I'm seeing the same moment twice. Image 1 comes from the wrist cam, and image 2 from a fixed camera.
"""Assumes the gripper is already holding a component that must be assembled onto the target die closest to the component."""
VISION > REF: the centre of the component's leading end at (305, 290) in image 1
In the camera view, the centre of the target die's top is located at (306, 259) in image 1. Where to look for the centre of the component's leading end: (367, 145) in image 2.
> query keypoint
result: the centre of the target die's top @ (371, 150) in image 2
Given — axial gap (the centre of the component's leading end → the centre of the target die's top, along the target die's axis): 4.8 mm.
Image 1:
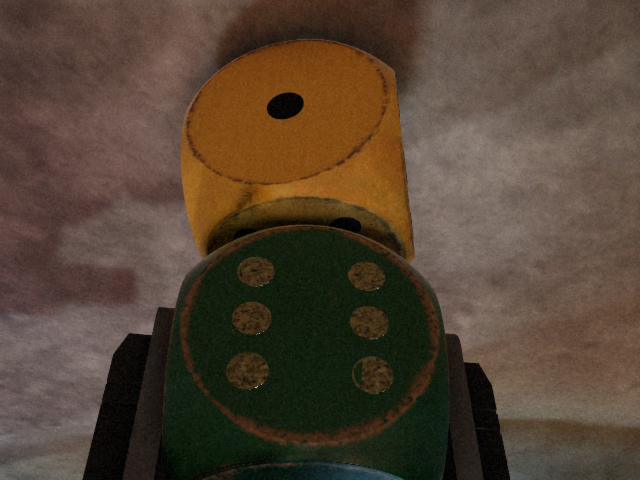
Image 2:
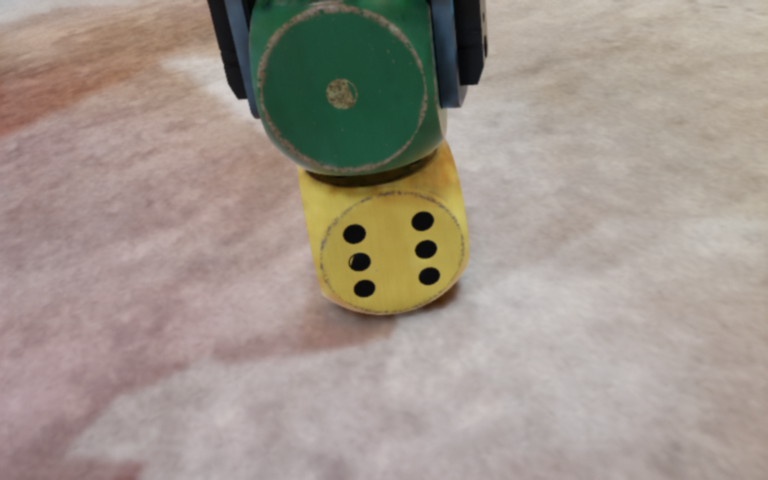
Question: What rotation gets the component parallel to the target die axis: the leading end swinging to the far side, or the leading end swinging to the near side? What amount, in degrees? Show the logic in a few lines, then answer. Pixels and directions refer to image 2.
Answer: Leading end at (367, 145)
30 mm back along its center line: (353, 49)
If it were straight, that would be at (353, 52)
The difference has a component of 3.4 px to the far side
At about 1.19 px/mm, that's 3.4 / 1.19 = 2.9 mm
Its back end leans asin(2.9 / 30) = 6° that way, so its leading end points to the near side
Answer: 6 deg to the far side

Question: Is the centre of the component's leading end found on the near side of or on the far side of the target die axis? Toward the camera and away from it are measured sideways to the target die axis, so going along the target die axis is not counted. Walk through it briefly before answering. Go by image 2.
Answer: Image 2: leading end at (367, 145), target die at (371, 150)
Image 1: leading end at (305, 290), target die at (306, 259)
Let g be the gap along the axis, d the offset away from image 2's camera, and s the offset to the right in image 2
s ≈ -1.0 mm
In image 2 it looks 1.8 mm out along the axis: 0.89 g + 0.45 d = 1.8
In image 1 it looks 7.2 mm out along the axis: 0.83 g - 0.55 d - 0.08 s = 7.2
Solving: g = 4.9 mm, d = -5.6 mm
Answer: Near side

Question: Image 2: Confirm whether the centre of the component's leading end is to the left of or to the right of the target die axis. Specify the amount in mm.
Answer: 1.0 mm left
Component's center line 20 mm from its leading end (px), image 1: (304, 366)
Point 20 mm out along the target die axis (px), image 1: (306, 338)
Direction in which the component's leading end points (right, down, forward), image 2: [0.13, 0.87, 0.48]
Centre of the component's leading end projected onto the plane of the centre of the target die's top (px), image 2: (370, 159)
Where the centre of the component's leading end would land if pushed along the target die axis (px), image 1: (305, 272)

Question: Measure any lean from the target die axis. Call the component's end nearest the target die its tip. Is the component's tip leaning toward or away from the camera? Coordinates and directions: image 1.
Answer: It's leaning away from the camera.

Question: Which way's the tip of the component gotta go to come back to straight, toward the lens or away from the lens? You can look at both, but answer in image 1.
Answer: Toward
